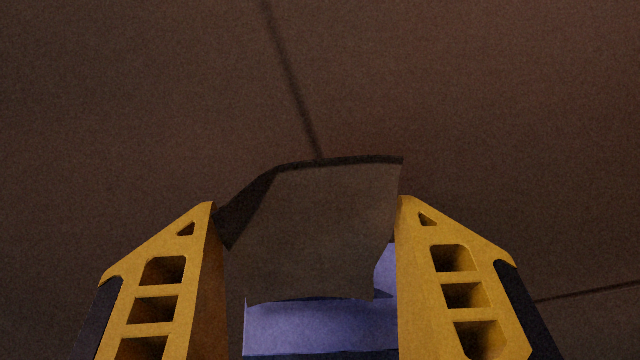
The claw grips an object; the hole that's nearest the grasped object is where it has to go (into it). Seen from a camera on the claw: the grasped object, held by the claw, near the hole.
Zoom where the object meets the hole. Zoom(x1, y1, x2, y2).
zoom(150, 10, 500, 360)
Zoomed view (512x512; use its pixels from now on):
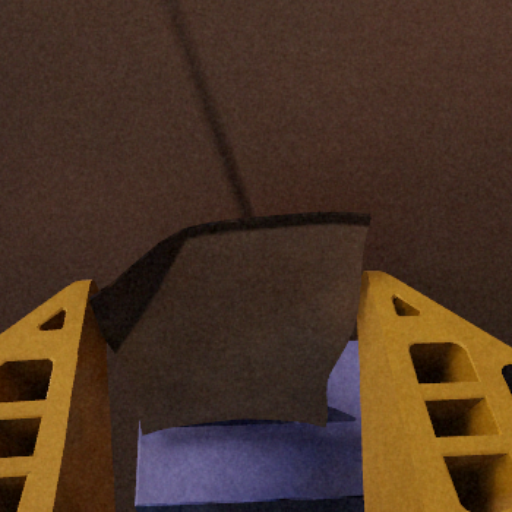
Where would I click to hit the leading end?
[234, 424]
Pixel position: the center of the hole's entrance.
[266, 414]
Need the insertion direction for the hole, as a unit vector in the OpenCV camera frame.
[-0.04, 0.57, 0.82]
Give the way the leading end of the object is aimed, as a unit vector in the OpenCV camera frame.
[-0.03, 0.57, 0.82]
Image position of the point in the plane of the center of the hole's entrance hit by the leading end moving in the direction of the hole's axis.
[233, 430]
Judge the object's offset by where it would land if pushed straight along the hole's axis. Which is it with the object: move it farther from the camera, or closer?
Move it farther from the camera, 7 mm.
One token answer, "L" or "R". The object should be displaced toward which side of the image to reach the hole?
R
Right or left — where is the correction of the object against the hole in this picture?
Right
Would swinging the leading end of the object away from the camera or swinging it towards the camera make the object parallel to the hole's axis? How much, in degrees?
0 degrees
